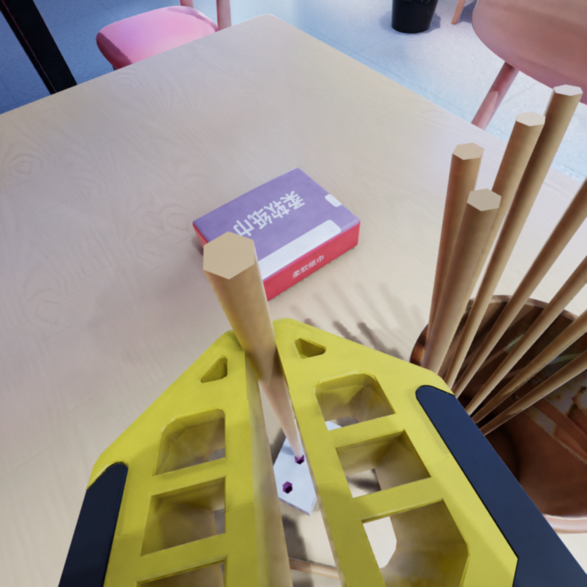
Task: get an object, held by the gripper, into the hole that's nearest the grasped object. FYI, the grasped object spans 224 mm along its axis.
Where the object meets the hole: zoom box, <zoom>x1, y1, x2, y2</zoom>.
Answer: <zoom>260, 400, 360, 500</zoom>
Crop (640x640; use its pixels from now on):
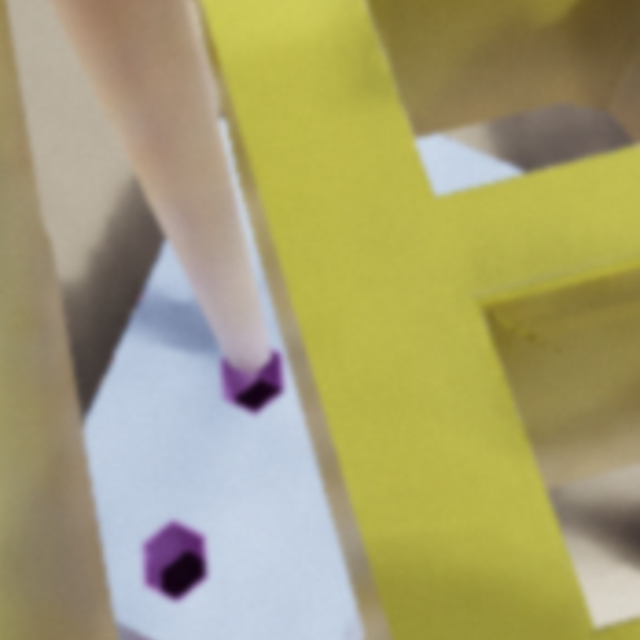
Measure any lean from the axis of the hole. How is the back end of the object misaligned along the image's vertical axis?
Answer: Tilted down
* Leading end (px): (249,349)
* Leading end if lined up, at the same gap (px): (251,371)
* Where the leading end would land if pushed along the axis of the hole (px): (250,353)
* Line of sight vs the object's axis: 7 deg
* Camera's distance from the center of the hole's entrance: 26.9 cm
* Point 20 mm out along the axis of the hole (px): (242,334)
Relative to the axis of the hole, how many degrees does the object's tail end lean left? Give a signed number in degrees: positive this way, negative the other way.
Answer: 0
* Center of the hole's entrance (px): (252,375)
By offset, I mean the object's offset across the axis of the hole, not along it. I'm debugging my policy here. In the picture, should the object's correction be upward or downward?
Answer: Downward
